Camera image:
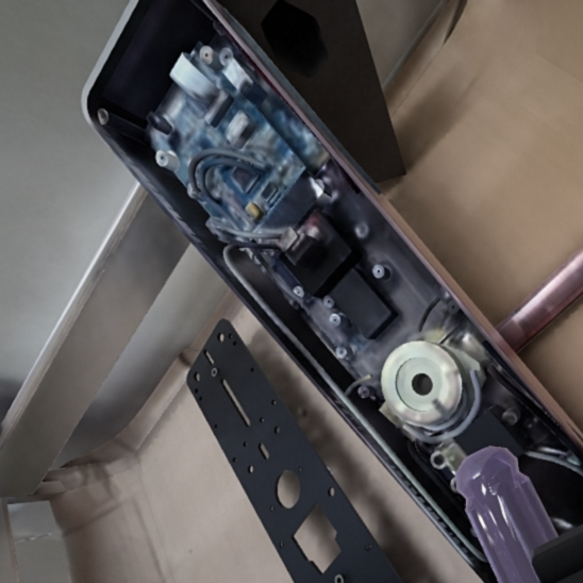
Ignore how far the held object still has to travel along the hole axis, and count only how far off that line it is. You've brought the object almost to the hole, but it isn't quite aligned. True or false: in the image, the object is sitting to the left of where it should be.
True
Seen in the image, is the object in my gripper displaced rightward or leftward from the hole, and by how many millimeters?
Leftward, 3.6 mm
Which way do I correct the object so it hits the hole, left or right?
right
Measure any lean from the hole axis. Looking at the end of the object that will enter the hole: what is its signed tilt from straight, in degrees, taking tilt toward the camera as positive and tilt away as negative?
6°
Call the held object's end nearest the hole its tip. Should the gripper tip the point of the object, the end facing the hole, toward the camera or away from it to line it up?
Away from it
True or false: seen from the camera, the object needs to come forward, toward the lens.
False
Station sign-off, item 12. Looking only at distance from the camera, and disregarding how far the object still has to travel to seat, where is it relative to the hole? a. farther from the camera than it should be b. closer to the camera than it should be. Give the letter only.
b
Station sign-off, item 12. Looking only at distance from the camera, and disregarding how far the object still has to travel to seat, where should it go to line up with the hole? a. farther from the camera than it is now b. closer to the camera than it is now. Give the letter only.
a
